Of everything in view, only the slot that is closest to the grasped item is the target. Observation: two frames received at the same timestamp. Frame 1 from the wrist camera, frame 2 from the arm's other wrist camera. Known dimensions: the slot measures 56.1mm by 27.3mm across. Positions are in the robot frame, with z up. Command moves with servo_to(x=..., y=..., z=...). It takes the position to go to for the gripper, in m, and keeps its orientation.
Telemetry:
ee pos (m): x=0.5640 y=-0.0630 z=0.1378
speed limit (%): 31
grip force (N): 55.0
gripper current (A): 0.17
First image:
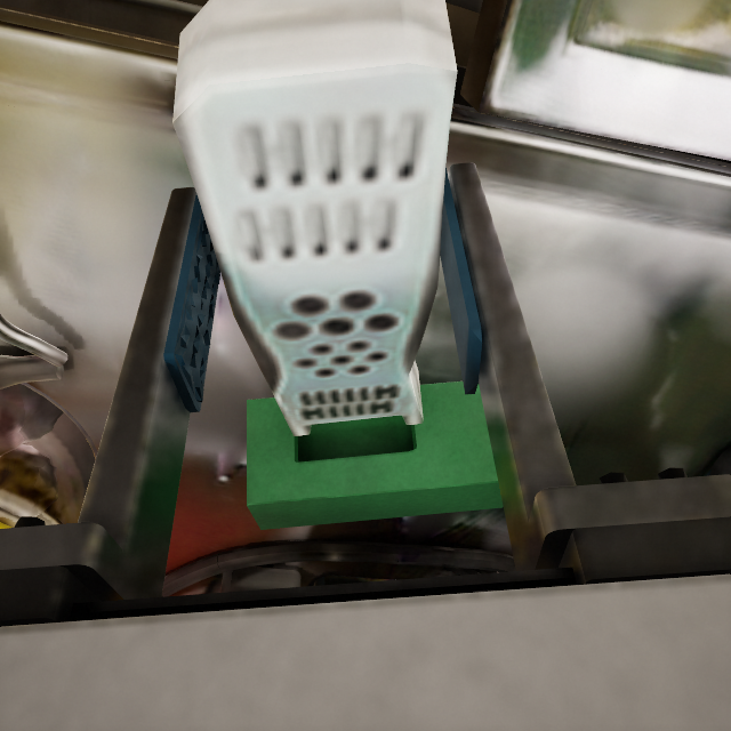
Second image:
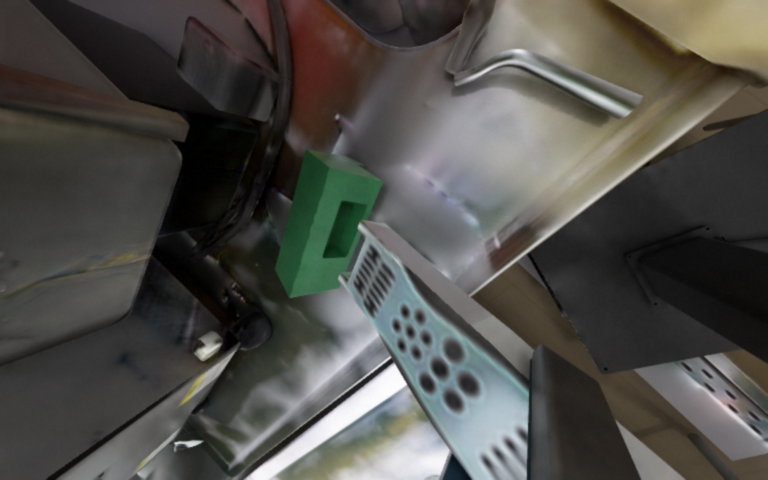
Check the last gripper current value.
0.17 A
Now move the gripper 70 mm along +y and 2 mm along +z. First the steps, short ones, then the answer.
Now at x=0.5640 y=-0.0630 z=0.1378
Move by x=0.0000 y=0.0700 z=0.0020
x: 0.5640 + 0.0000 = 0.5640
y: -0.0630 + 0.0700 = 0.0070
z: 0.1378 + 0.0020 = 0.1398
Final answer: servo_to(x=0.5640, y=0.0070, z=0.1398)
